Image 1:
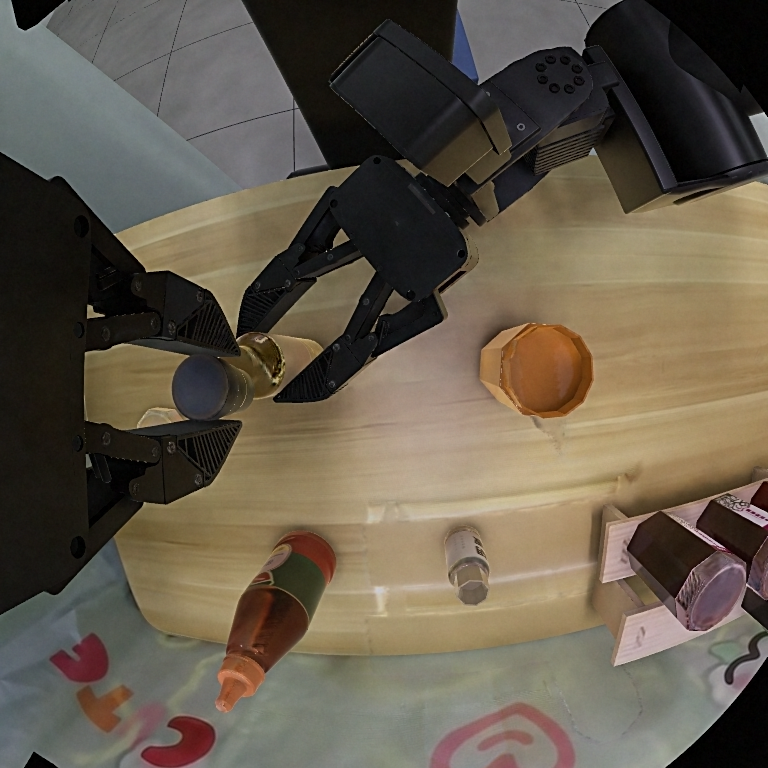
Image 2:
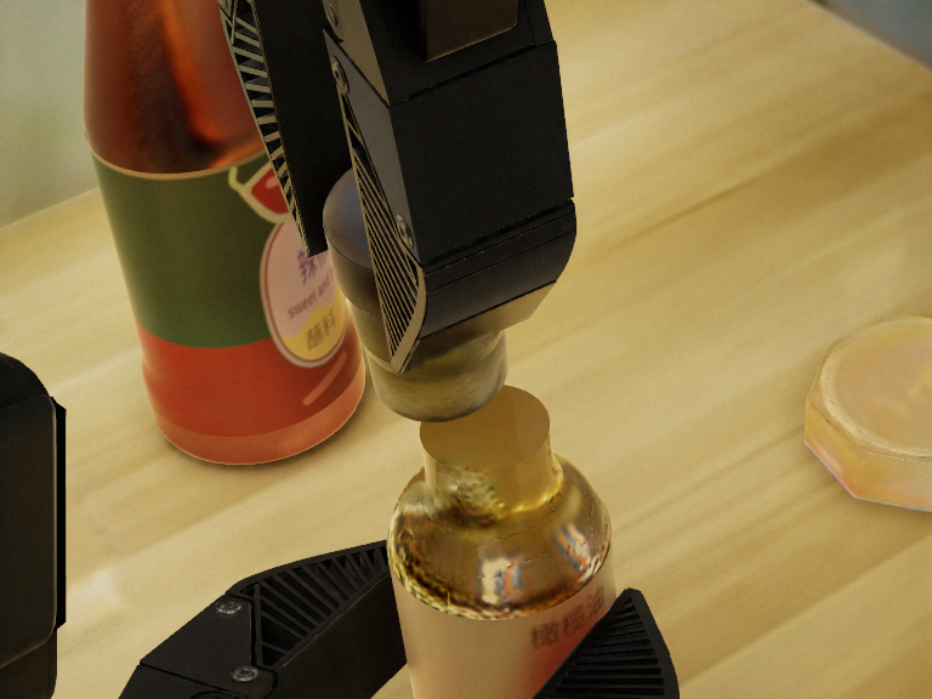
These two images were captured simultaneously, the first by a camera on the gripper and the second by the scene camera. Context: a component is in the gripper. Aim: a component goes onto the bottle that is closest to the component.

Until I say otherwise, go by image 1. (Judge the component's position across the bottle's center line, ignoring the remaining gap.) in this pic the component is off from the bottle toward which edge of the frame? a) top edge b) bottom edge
b

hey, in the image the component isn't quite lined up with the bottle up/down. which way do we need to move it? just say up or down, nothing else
up

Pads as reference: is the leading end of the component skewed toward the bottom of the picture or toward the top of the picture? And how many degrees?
Down, 2°

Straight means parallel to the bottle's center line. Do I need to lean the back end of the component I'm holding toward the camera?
No.

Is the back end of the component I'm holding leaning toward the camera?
Yes.
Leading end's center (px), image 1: x=234, y=390
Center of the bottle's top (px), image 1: x=234, y=367
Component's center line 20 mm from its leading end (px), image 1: x=220, y=389
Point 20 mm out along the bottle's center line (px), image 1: x=218, y=368
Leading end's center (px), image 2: x=440, y=370
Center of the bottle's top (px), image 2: x=484, y=426
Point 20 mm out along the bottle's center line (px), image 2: x=473, y=345
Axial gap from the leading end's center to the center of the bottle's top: 5.0 mm
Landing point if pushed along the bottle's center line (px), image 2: x=443, y=390
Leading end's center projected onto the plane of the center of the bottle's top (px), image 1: x=238, y=390

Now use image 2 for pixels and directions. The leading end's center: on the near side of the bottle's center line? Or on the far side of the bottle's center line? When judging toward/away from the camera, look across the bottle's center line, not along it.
Far side

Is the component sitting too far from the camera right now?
Yes
